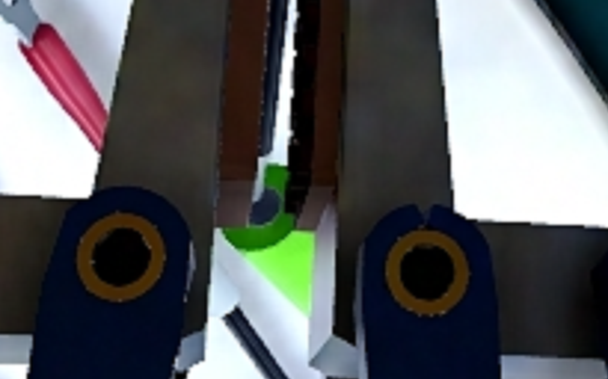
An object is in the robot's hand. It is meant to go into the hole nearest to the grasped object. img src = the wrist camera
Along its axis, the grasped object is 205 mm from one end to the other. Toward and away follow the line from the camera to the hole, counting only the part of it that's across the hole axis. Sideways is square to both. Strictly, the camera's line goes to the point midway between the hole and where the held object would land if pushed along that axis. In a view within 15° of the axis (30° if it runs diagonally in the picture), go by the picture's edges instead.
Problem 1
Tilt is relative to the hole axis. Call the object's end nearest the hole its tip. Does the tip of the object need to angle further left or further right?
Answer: Further right
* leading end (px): [253, 195]
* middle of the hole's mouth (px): [261, 206]
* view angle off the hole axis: 35°
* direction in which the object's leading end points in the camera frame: [-0.13, 0.78, 0.61]
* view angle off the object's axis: 41°
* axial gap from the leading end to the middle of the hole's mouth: 3.1 mm
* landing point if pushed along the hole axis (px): [262, 205]
